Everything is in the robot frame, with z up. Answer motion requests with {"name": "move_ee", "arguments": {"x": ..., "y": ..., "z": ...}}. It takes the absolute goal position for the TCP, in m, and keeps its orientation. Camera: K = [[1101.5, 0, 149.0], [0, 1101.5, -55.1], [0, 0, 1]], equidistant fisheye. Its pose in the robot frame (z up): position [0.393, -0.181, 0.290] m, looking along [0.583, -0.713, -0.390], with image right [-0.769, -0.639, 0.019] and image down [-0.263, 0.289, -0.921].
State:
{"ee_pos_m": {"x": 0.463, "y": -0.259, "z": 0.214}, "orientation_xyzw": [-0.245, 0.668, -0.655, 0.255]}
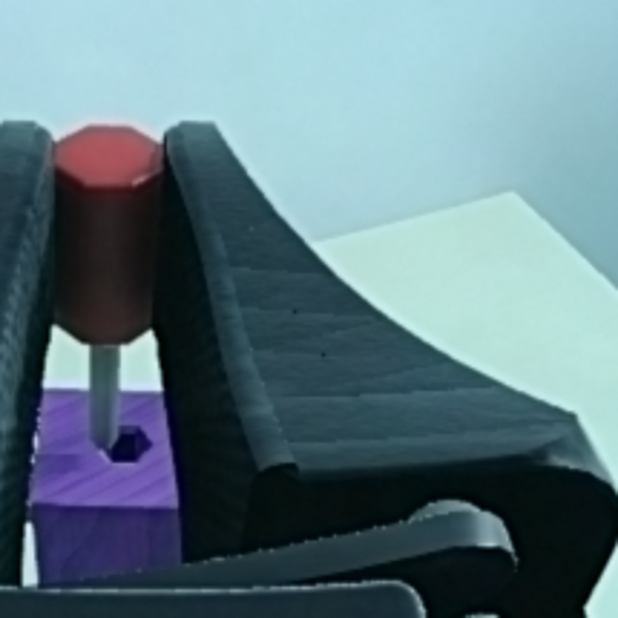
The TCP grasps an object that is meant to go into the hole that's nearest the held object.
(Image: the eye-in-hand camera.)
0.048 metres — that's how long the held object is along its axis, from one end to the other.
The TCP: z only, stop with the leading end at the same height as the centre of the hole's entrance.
{"name": "move_ee", "arguments": {"x": 0.463, "y": -0.259, "z": 0.211}}
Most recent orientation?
[-0.245, 0.668, -0.655, 0.255]
